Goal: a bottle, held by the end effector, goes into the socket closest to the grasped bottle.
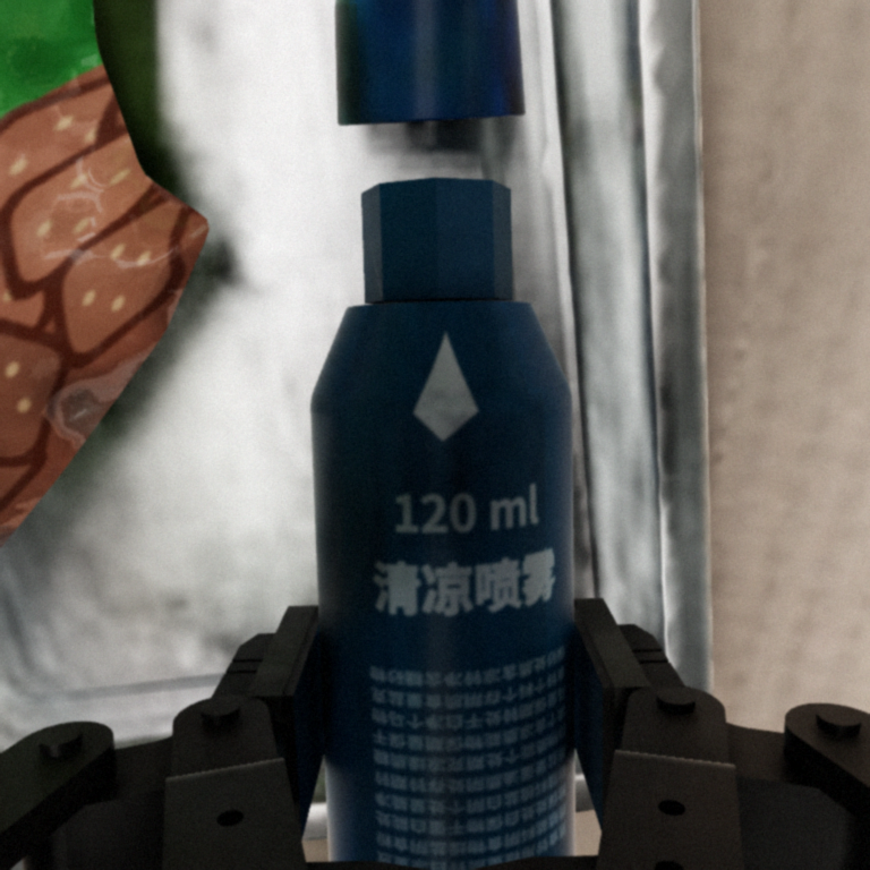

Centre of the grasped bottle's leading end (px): (435, 191)
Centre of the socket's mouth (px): (431, 120)
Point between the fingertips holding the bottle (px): (446, 665)
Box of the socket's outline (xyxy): [353, 116, 511, 125]
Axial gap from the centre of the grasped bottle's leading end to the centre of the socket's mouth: 10.4 mm
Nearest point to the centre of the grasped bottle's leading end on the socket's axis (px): (434, 190)
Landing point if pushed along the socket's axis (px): (432, 120)
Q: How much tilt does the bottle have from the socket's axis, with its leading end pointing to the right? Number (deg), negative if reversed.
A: 1
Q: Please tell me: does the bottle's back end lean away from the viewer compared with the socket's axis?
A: No
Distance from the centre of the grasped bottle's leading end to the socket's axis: 2.4 mm
